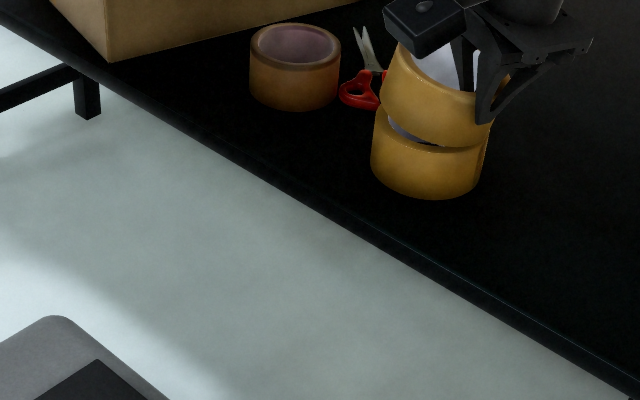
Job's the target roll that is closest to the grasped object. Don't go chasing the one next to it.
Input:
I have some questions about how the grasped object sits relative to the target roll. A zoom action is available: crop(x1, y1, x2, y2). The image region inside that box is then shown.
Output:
crop(300, 20, 520, 240)
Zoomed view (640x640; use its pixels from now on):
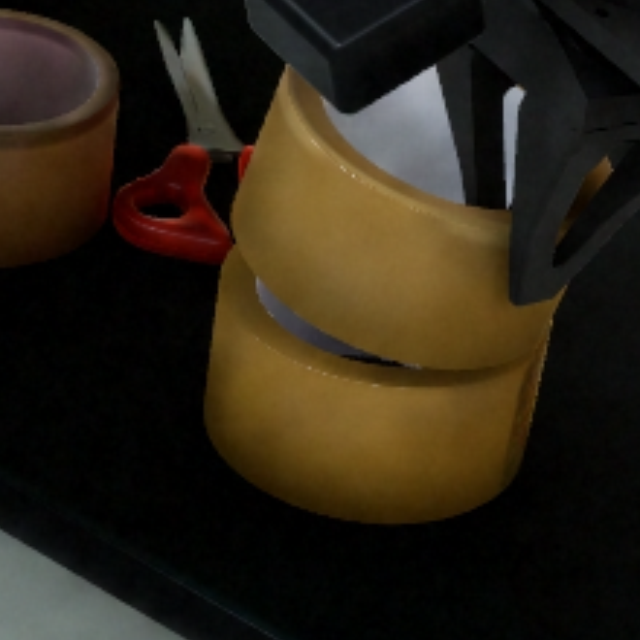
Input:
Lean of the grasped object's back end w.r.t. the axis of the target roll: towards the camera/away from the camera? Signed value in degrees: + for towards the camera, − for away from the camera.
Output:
1.3
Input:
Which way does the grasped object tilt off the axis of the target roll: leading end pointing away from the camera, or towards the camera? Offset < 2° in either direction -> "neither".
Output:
neither
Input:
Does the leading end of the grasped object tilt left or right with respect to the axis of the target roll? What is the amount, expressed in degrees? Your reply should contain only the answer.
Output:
left, 12.0°
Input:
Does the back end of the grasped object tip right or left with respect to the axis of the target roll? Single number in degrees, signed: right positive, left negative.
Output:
12.0
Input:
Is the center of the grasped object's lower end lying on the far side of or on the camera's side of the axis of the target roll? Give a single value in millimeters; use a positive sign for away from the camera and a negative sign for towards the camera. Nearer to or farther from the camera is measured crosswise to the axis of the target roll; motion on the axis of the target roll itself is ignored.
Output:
-0.5
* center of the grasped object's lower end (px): (390, 261)
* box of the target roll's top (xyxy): [219, 204, 551, 389]
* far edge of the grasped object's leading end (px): (406, 174)
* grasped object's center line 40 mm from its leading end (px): (440, 147)
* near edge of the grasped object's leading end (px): (373, 356)
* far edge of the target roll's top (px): (400, 208)
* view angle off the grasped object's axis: 57.8°
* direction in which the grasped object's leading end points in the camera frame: [-0.27, 0.72, 0.64]
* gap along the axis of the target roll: 10.9 mm
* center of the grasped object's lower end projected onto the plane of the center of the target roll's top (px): (385, 293)
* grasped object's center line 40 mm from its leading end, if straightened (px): (411, 138)
